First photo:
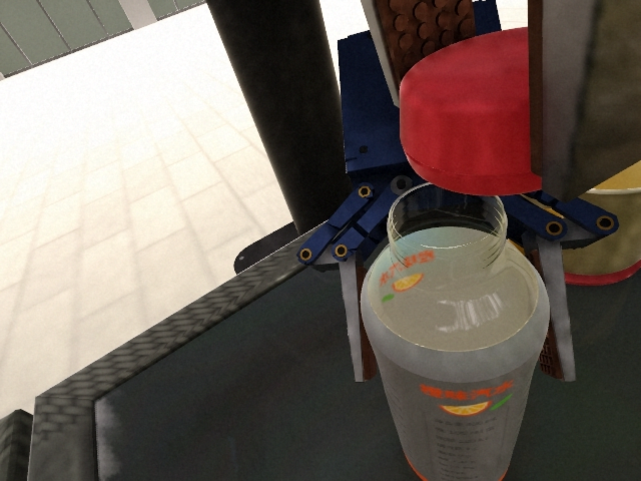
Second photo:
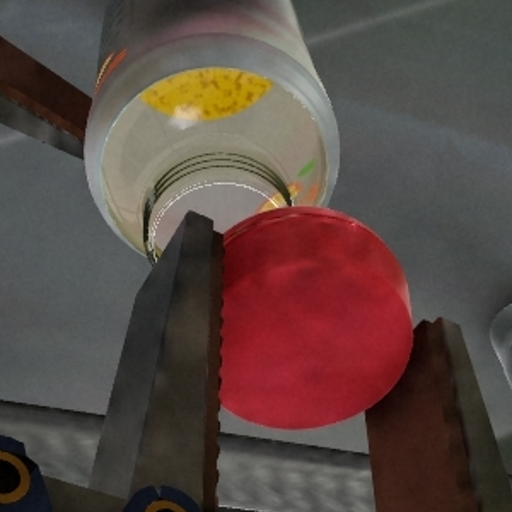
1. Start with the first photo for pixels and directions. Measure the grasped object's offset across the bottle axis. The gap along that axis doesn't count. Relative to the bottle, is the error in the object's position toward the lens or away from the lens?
Toward the lens
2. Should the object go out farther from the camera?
Yes
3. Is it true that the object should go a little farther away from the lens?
Yes
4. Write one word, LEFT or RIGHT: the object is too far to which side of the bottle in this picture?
RIGHT
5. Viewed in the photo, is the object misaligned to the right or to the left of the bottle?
Right
